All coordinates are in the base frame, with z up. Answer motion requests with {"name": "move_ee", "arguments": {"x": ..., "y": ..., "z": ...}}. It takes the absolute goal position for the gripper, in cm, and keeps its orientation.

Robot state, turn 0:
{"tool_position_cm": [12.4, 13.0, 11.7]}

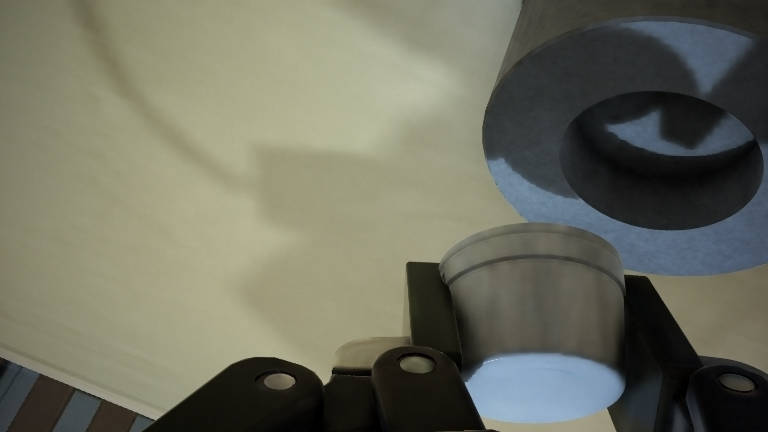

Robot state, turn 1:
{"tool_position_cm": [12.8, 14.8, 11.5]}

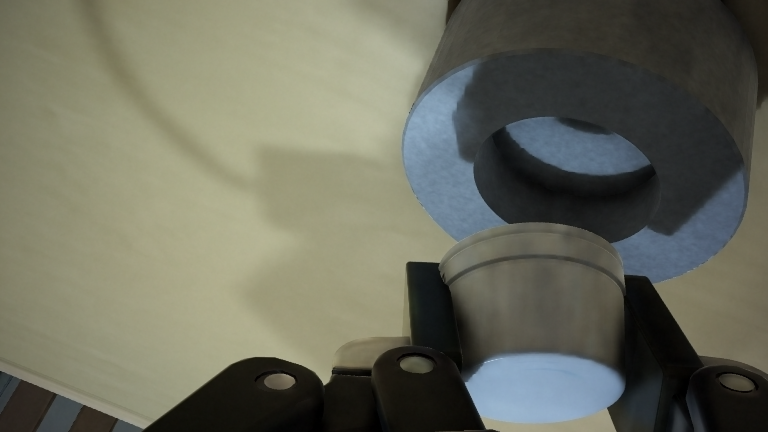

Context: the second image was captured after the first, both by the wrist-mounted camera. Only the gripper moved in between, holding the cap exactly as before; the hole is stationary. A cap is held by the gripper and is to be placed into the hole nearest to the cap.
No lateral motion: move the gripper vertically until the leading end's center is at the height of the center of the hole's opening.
{"name": "move_ee", "arguments": {"x": 12.8, "y": 14.8, "z": 9.4}}
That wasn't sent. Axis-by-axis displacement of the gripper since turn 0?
[0.4, 1.8, -0.2]
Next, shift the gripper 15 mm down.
{"name": "move_ee", "arguments": {"x": 12.8, "y": 14.8, "z": 10.0}}
